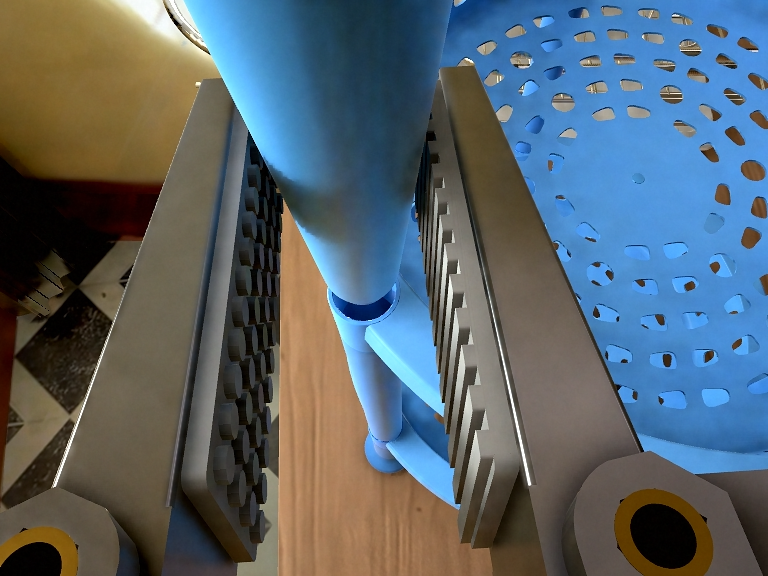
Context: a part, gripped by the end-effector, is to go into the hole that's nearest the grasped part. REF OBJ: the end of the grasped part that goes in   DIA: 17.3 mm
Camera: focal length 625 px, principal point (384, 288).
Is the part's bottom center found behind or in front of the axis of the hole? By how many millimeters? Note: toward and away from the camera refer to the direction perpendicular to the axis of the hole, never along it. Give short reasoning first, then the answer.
Bottom at (362, 277), hole at (364, 290)
Gap along the axis ≈ 5.4 mm
Pushed straight in, it lands at (363, 284)
Its miss has a component of 6.8 px away from the viewer
Scale that way ≈ 2.98 px/mm
Offset = 6.8 / 2.98 = 2.3 mm
So: behind, 2.3 mm
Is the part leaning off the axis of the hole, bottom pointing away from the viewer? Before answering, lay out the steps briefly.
Bottom at (362, 277)
50 mm back along its center line: (356, 238)
If it were straight, that would be at (348, 189)
The difference has a component of 46.0 px toward the viewer
At about 3.88 px/mm, that's 46.0 / 3.88 = 11.9 mm
Its top leans asin(11.9 / 50) = 14° that way, so its bottom points away from the viewer
So: yes
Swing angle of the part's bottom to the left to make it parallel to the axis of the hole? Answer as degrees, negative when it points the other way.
0
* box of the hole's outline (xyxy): [332, 262, 395, 320]
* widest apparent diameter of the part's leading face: 57 px
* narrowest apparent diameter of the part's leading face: 56 px
